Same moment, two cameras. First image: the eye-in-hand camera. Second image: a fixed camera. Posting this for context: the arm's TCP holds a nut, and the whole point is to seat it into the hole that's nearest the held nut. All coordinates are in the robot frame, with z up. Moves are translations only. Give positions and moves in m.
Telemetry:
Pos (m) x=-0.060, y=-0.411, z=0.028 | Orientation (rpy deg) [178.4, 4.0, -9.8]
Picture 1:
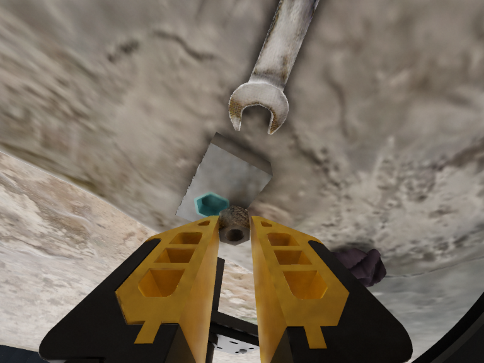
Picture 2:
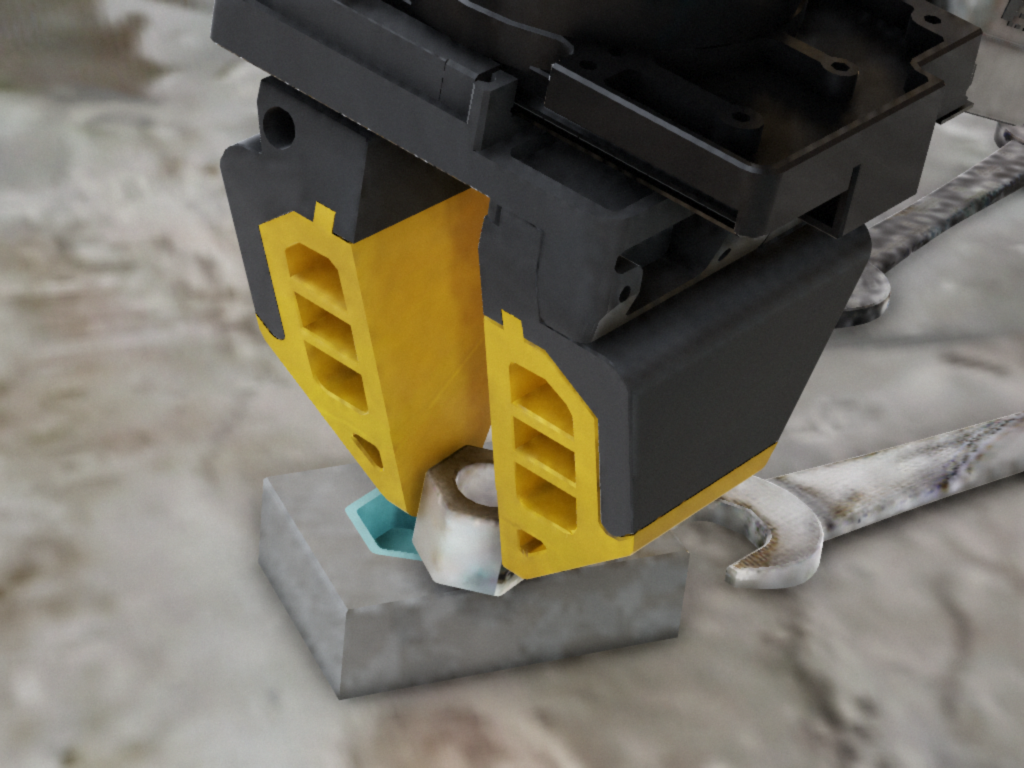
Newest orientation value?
[178.4, 4.0, -9.8]
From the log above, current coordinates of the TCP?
x=-0.060, y=-0.411, z=0.028
